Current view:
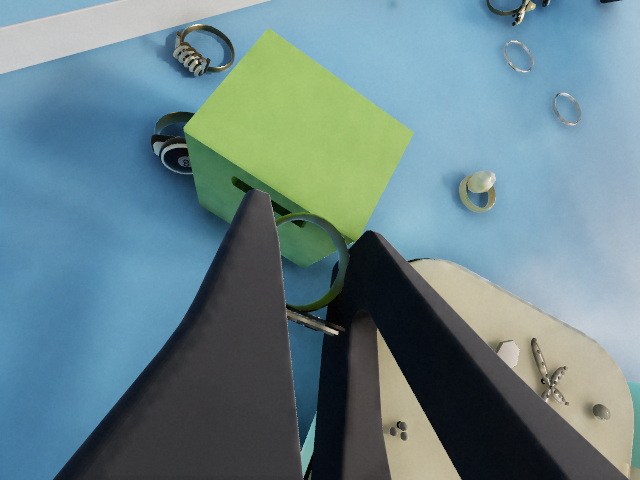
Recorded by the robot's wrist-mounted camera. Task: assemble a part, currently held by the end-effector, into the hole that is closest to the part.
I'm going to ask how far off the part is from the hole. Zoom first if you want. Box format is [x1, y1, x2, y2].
[180, 90, 500, 410]
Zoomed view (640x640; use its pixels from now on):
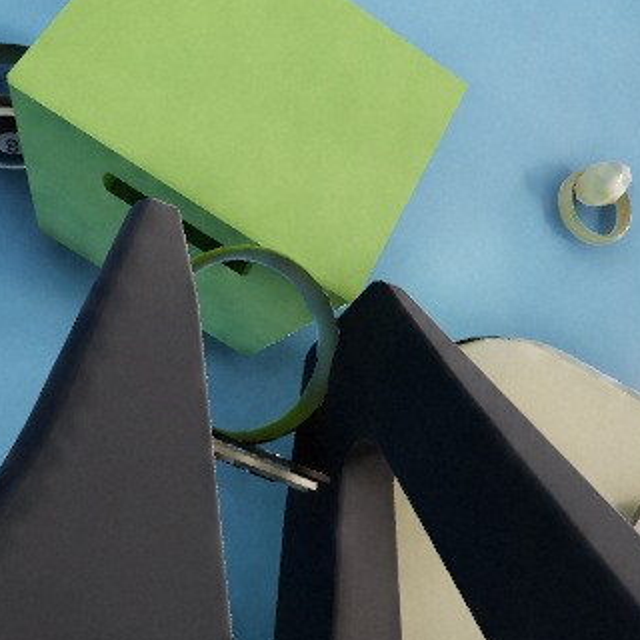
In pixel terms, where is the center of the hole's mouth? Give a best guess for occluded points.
[178, 226]
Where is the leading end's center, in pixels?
[281, 255]
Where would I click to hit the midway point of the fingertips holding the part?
[250, 285]
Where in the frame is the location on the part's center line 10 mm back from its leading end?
[244, 345]
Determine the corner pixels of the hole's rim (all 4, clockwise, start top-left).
[103, 168], [257, 266], [245, 278], [101, 187]
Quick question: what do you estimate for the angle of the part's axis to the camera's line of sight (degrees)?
74
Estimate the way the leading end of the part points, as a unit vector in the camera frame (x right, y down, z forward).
[0.37, -0.91, 0.22]
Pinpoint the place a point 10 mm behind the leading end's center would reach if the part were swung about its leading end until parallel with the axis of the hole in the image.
[233, 337]
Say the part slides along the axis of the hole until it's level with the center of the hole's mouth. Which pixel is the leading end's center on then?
[287, 244]
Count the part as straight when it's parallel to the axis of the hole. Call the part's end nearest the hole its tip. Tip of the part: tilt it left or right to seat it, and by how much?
Right by 8°
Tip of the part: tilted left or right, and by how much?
Left by 8°
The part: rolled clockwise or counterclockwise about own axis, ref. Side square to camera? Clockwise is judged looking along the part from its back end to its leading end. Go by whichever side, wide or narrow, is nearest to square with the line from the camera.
Clockwise
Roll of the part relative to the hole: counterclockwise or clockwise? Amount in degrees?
8° clockwise
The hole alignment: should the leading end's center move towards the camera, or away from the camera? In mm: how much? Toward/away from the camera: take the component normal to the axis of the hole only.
13.0 mm away
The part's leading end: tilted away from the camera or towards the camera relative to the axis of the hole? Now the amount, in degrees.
5° towards
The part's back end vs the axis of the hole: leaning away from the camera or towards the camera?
Away
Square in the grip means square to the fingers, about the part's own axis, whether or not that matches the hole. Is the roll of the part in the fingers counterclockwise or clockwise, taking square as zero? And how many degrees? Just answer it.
3° counterclockwise
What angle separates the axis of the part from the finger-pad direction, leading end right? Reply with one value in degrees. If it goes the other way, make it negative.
8
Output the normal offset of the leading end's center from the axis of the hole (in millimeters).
17.2
